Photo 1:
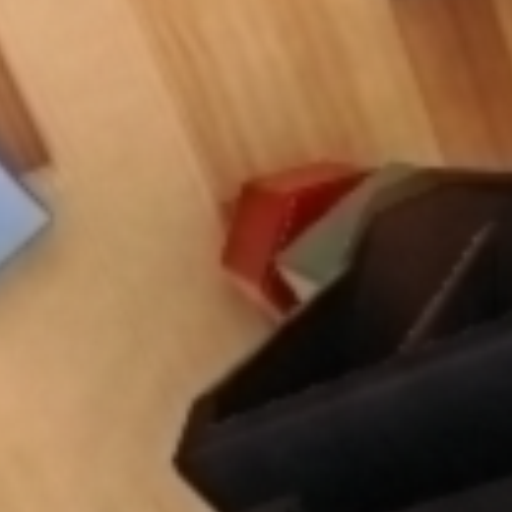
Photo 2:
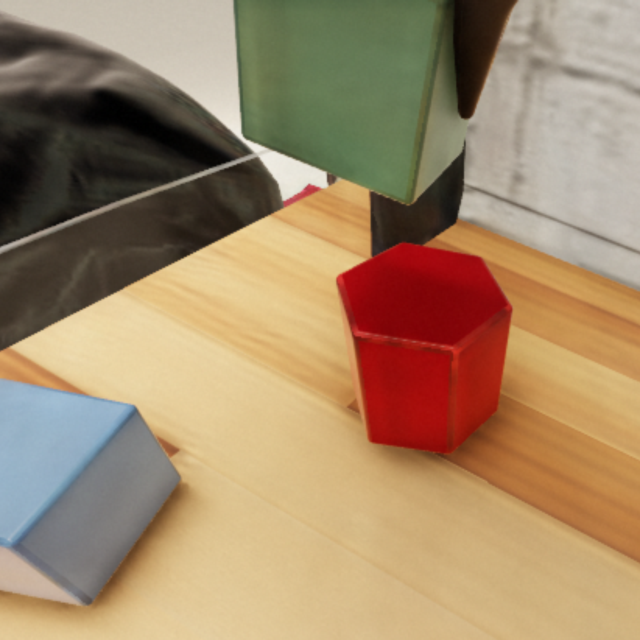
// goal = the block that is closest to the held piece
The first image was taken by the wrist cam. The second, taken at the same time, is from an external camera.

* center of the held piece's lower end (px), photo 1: (371,269)
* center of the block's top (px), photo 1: (355,264)
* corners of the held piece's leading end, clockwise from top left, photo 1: (269,259), (390,156), (461,277), (352,377)
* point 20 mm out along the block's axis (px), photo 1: (391,277)
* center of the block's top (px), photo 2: (424,290)
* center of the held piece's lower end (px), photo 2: (364,148)
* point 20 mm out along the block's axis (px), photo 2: (424,213)
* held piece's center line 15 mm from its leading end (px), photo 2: (373,58)
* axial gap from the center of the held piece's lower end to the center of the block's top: 33.7 mm
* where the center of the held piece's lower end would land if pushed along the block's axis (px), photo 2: (377,294)
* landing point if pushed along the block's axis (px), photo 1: (312,246)
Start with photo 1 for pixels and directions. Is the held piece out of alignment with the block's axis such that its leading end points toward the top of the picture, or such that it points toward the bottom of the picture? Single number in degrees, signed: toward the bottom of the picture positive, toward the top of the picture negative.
-0.9
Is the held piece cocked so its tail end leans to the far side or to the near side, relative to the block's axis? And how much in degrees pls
far side, 10.1°
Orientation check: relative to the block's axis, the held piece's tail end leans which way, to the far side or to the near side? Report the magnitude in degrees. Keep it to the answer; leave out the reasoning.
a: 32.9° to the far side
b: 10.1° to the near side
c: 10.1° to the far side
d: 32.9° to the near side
c
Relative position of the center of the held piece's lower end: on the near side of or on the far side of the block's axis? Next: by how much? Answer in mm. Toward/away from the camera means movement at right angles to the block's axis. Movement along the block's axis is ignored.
near side, 10.7 mm
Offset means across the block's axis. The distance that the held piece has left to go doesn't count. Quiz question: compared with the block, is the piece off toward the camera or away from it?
Toward it
